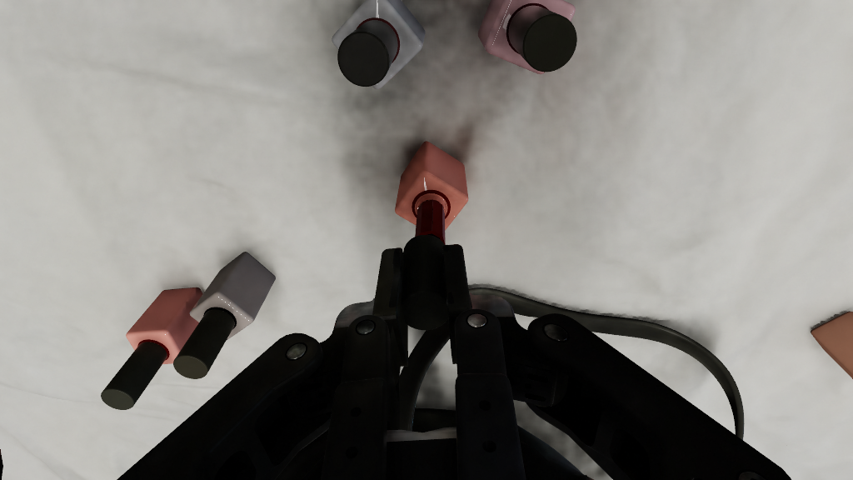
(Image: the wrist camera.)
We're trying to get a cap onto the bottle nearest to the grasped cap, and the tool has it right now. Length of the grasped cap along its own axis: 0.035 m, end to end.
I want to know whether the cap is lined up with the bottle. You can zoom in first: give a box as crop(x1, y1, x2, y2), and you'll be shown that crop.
crop(350, 190, 480, 320)
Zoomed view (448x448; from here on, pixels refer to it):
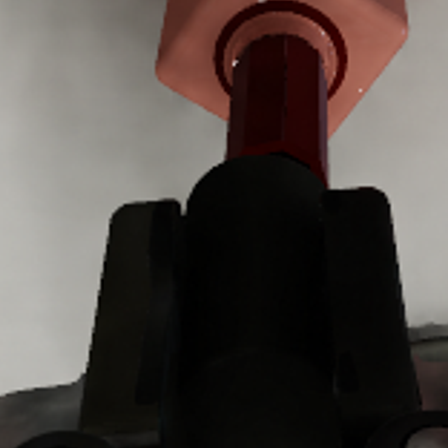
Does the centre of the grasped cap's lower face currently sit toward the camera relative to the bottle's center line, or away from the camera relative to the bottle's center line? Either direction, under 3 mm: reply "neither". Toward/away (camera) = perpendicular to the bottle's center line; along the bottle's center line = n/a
neither
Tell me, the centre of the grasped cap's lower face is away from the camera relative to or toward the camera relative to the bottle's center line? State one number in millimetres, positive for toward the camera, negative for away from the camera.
2.1
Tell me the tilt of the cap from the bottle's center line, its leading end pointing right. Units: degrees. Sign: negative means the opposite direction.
-1
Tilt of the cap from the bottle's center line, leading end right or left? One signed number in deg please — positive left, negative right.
1
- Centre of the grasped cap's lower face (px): (259, 216)
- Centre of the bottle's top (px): (276, 185)
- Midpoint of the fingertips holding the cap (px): (257, 268)
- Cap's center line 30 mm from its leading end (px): (258, 387)
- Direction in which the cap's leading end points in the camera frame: [0.00, -0.53, 0.85]
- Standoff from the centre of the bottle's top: 10.2 mm
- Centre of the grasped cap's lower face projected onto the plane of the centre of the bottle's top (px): (261, 169)
